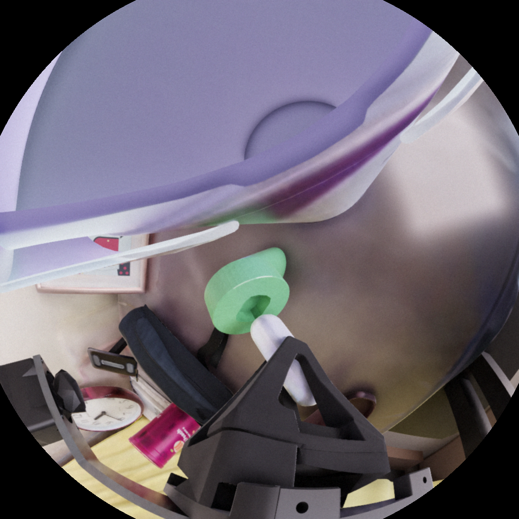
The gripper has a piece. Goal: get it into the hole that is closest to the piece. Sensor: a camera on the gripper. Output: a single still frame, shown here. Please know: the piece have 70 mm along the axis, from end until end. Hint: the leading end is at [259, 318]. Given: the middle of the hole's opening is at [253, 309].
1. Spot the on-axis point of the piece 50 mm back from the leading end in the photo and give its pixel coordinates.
[300, 376]

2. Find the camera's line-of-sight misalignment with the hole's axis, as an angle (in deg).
57°

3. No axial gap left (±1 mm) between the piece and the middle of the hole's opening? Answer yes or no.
no

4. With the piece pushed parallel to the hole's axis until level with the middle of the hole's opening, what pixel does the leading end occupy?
[254, 310]

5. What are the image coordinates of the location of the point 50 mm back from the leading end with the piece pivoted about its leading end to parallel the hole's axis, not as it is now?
[295, 379]

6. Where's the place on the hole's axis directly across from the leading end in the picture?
[258, 317]

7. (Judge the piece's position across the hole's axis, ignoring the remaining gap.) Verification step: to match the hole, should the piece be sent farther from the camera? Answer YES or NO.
NO

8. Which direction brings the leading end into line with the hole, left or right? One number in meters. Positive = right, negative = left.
-0.0002

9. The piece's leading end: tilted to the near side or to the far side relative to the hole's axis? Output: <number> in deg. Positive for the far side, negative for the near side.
-4

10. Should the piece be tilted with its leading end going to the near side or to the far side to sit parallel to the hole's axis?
far side
